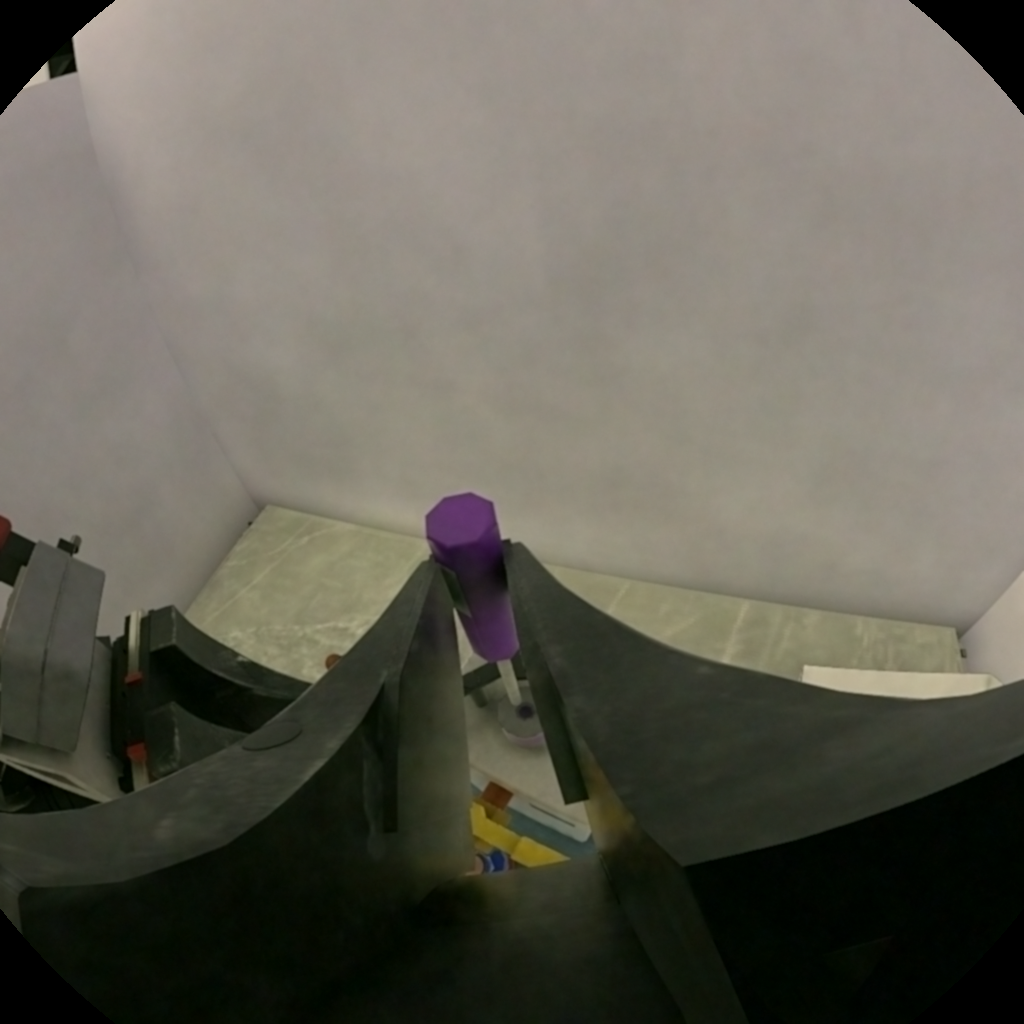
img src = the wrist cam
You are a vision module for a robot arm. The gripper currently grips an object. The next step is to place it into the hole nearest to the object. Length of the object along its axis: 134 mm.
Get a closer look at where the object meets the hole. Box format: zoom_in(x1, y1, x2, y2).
zoom_in(480, 660, 580, 760)
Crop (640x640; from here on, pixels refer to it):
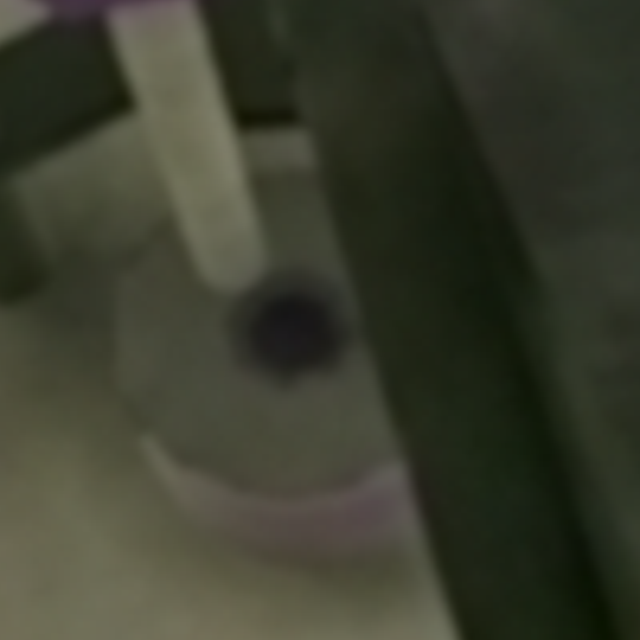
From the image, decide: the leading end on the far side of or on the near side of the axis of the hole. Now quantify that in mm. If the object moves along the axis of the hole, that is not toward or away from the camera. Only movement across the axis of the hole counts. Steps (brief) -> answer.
Leading end at (236, 275), hole at (289, 327)
Gap along the axis ≈ 8.4 mm
Pushed straight in, it lands at (249, 312)
Its miss has a component of 27.1 px to the far side
Scale that way ≈ 11.75 px/mm
Offset = 27.1 / 11.75 = 2.3 mm
=> Far side, 2.3 mm
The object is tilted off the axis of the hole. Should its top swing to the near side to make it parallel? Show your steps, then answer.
If it were straight, the object would be seen about 22° from end-on
It's seen about 19° from end-on
Its top leans 22 - 19 = 3° to the near side, so its leading end points to the far side
=> No
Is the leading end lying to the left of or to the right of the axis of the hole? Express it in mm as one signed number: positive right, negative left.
-2.5
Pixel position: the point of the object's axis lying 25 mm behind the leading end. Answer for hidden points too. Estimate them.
(200, 162)
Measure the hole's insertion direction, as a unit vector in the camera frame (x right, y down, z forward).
[0.13, 0.70, 0.70]
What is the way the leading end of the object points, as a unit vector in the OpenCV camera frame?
[0.11, 0.67, 0.73]
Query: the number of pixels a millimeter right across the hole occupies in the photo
13.0
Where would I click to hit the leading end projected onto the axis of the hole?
(278, 291)
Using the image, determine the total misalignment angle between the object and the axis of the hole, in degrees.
3°
